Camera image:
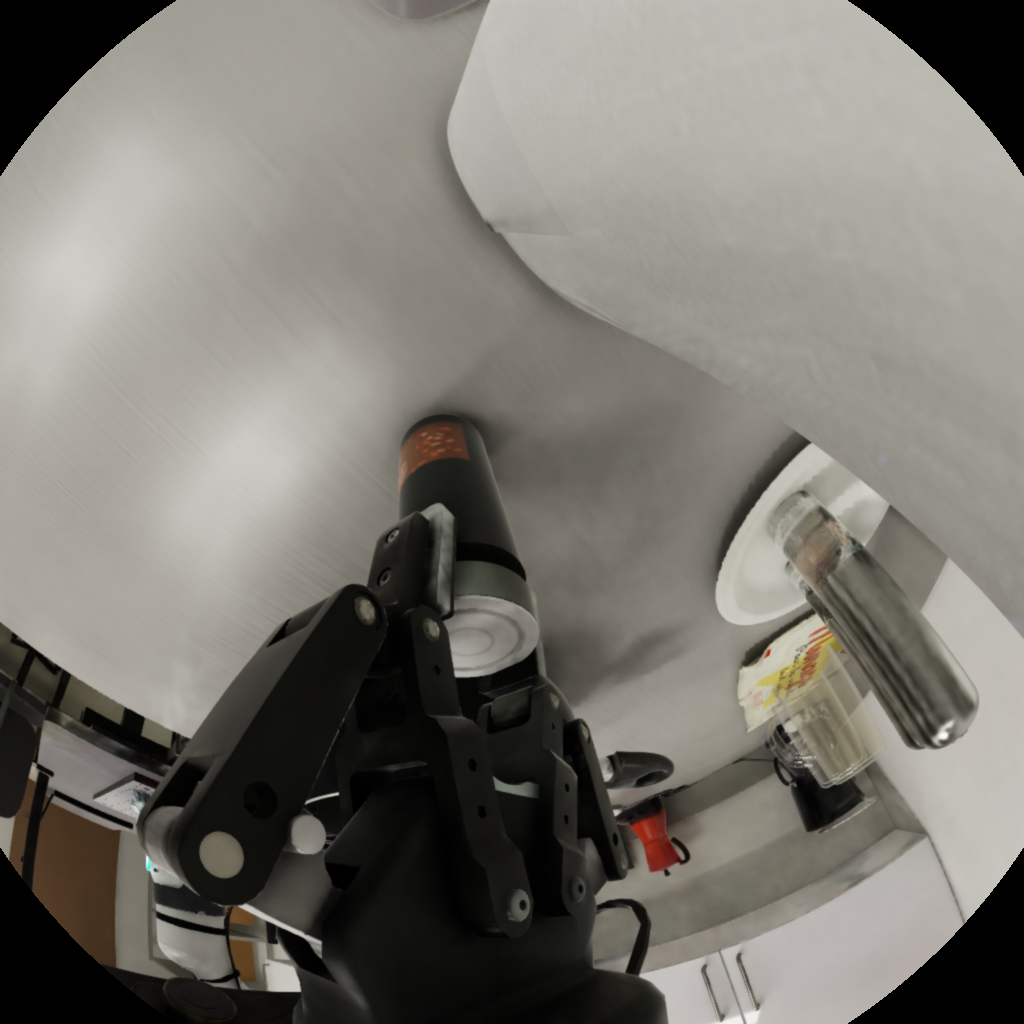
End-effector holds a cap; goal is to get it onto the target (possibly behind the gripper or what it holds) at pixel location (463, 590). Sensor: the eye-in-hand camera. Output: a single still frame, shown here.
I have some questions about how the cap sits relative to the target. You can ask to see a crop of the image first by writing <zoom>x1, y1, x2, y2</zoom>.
<zoom>340, 440, 600, 700</zoom>
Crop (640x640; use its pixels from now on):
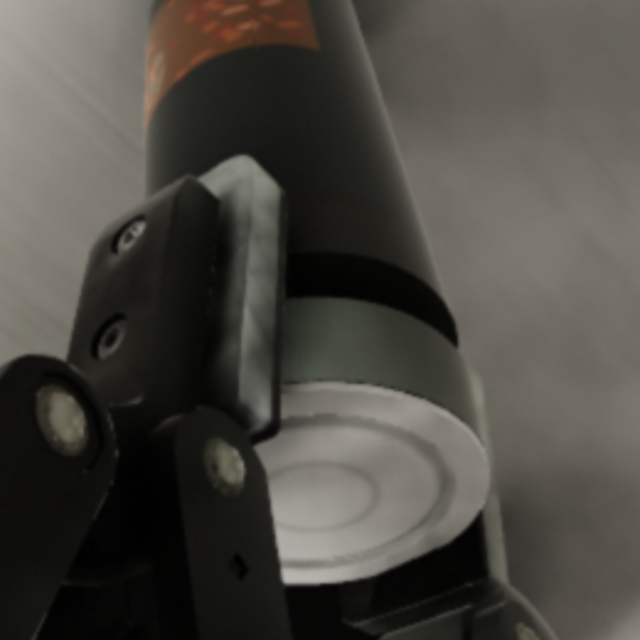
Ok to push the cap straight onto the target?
No. Swing the cap's rear end 5° to the right, pivoting on its leading end. Then slide it straight on.
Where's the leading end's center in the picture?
[310, 412]
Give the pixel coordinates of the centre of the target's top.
[303, 370]
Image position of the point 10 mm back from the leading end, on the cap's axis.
[314, 479]
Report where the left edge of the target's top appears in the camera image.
[147, 395]
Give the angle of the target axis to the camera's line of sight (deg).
48°
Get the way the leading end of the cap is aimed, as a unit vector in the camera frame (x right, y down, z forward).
[-0.12, -0.62, 0.77]
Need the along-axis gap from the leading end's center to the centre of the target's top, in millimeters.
7 mm
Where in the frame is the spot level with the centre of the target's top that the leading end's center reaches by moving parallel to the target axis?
[303, 371]
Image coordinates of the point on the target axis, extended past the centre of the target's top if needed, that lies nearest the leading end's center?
[311, 411]
